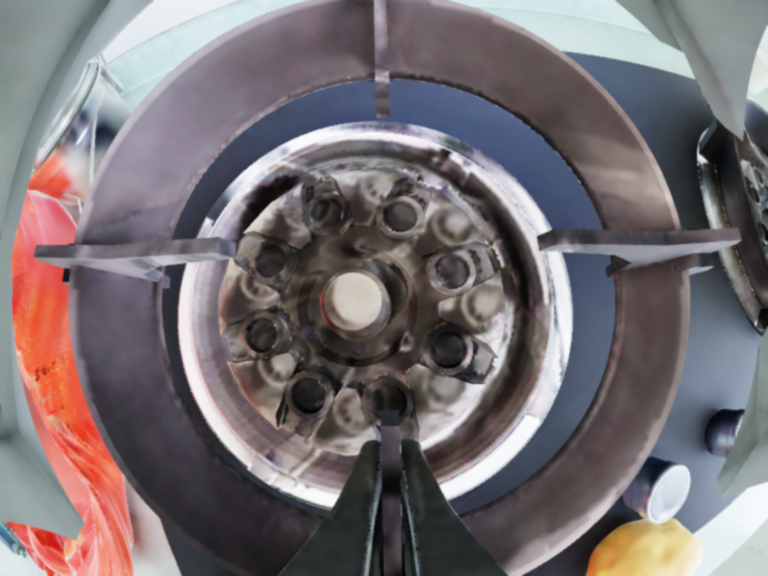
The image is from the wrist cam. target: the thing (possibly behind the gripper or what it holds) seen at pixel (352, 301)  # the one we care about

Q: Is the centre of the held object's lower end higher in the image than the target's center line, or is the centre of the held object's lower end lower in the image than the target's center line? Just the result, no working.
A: Higher

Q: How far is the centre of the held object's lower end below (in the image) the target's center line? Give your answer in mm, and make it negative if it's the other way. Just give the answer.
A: -8

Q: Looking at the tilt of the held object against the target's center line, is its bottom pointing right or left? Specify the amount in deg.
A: Left, 1°
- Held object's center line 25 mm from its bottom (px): [387, 260]
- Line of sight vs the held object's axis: 13°
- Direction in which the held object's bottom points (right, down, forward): [0.02, 0.19, 0.98]
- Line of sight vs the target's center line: 11°

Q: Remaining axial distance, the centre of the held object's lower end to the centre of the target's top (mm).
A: Hard to tell when looking along the axis: probably 5 to 21 mm. A look from the side would help.
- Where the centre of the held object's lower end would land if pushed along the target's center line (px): [388, 283]
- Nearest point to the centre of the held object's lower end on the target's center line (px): [347, 296]
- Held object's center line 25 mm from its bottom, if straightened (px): [385, 260]
